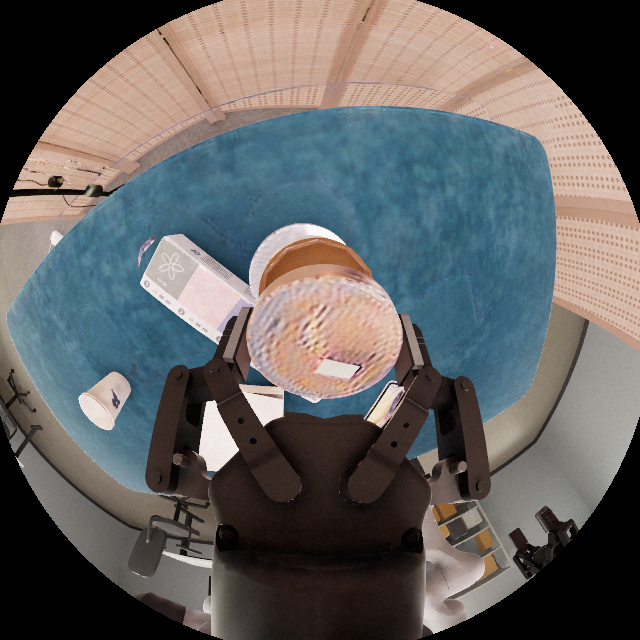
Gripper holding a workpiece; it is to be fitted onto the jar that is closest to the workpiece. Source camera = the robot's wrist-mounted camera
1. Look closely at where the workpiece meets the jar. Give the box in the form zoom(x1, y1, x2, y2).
zoom(190, 170, 460, 440)
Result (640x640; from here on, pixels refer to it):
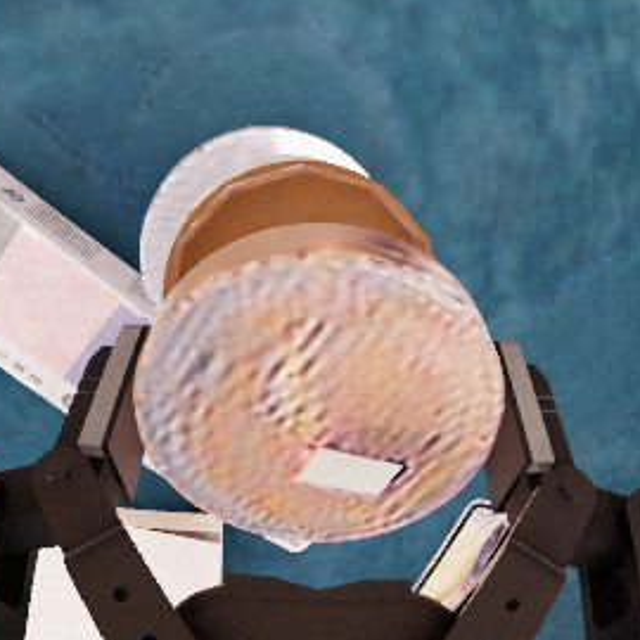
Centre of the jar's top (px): [306, 312]
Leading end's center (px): [318, 388]
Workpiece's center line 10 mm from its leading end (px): [318, 415]
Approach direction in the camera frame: [-0.13, -0.38, 0.91]
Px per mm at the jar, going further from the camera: 3.5
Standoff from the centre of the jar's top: 20.7 mm
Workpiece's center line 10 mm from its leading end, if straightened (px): [325, 408]
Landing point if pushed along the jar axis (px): [307, 355]

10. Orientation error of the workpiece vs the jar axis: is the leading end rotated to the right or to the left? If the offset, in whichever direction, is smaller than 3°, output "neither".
Right

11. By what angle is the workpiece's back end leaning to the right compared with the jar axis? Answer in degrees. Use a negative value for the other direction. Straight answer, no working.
-11.3

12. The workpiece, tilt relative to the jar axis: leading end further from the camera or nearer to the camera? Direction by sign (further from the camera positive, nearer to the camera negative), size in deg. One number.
-7.9

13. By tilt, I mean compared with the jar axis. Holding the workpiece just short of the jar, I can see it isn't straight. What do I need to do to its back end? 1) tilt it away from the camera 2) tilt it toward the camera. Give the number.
2

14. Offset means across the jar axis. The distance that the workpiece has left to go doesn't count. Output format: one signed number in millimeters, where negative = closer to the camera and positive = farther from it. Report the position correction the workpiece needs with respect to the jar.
-11.9
